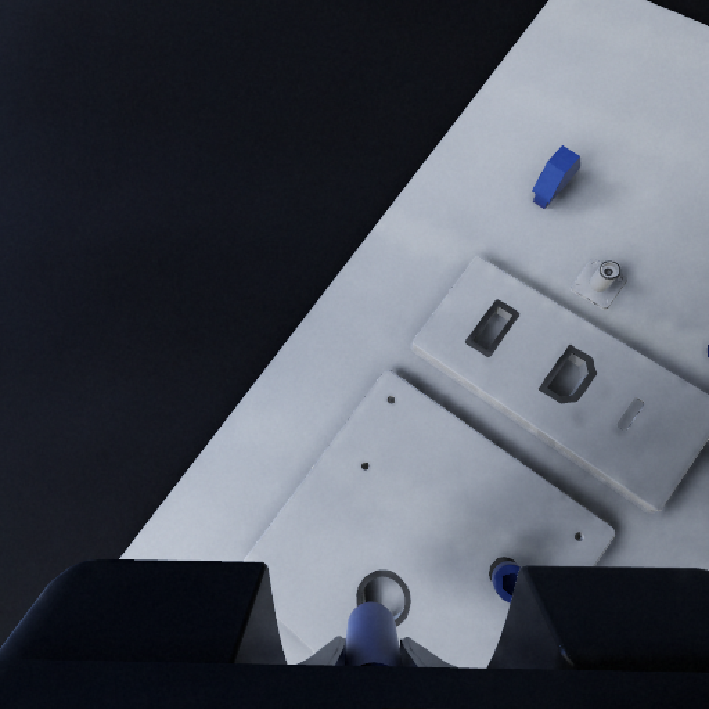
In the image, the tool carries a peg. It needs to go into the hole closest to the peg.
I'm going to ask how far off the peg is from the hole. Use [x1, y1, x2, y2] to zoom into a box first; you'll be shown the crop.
[310, 549, 470, 709]
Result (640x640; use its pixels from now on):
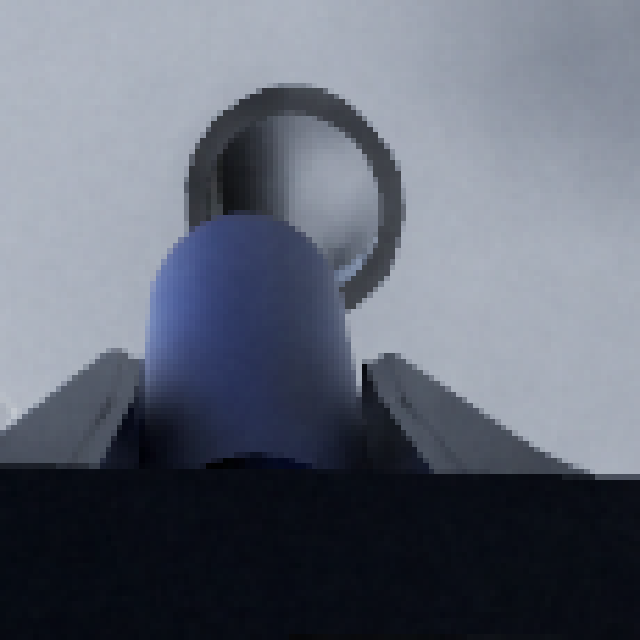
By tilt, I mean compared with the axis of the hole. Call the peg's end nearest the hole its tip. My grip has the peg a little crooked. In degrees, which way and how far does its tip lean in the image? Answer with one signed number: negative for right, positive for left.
8°
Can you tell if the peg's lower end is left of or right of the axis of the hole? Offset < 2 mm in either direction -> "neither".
neither
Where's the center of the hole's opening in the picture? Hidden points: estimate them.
(293, 205)
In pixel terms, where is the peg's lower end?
(245, 314)
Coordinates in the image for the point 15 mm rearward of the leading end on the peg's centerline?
(248, 383)
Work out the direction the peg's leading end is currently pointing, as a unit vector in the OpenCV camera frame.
[0.02, 0.17, 0.99]
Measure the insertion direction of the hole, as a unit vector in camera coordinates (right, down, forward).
[0.16, 0.23, 0.96]
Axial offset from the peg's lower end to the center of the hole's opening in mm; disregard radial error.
Hard to tell from nearly end-on: roughly 25 to 49 mm. A look from the side would settle it.
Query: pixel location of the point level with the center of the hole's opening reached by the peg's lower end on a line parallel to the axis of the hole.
(293, 212)
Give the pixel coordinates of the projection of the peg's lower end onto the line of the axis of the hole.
(246, 306)
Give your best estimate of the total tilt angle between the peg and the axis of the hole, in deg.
9
